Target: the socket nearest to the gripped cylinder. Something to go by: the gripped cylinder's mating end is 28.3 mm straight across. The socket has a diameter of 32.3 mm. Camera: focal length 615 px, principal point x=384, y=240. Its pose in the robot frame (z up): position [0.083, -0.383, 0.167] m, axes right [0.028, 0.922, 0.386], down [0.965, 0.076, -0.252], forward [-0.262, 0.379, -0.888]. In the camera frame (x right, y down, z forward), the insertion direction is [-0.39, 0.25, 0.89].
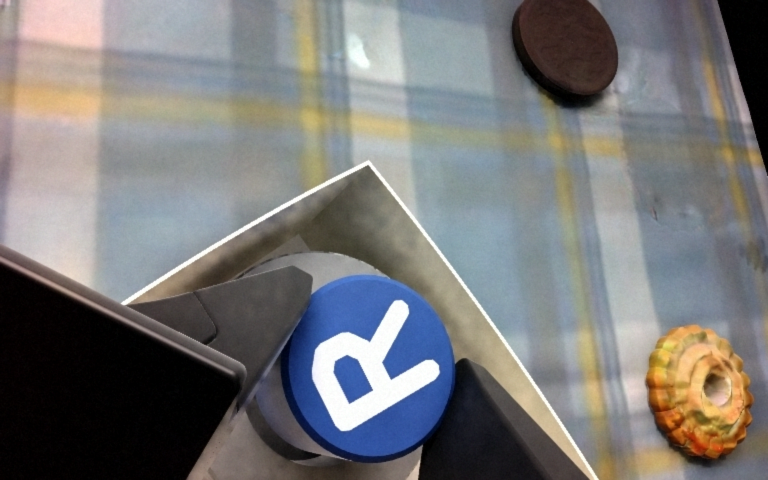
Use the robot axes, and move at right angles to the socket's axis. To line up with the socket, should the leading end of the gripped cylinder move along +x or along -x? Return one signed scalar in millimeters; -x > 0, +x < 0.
-0.4
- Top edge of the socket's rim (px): x=311, y=298
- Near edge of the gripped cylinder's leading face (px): x=252, y=389
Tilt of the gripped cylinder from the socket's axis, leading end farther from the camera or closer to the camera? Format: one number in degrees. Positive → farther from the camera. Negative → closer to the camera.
4
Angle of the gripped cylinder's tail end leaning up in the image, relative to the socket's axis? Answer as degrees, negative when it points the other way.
1
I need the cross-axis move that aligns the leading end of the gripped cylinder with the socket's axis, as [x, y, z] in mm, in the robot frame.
[0.4, 0.2, 0.0]
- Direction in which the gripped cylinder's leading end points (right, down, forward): [-0.33, 0.26, 0.91]
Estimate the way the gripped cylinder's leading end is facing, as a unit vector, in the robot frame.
[0.00, 0.06, -1.00]
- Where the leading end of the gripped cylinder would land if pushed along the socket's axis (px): x=321, y=377
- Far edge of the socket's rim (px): x=396, y=366
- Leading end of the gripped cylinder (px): x=326, y=376
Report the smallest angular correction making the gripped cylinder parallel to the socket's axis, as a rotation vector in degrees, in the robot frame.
[-4, 0, 0]
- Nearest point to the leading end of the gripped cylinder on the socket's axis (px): x=327, y=379
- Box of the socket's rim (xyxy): [240, 298, 396, 465]
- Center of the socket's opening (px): x=323, y=379
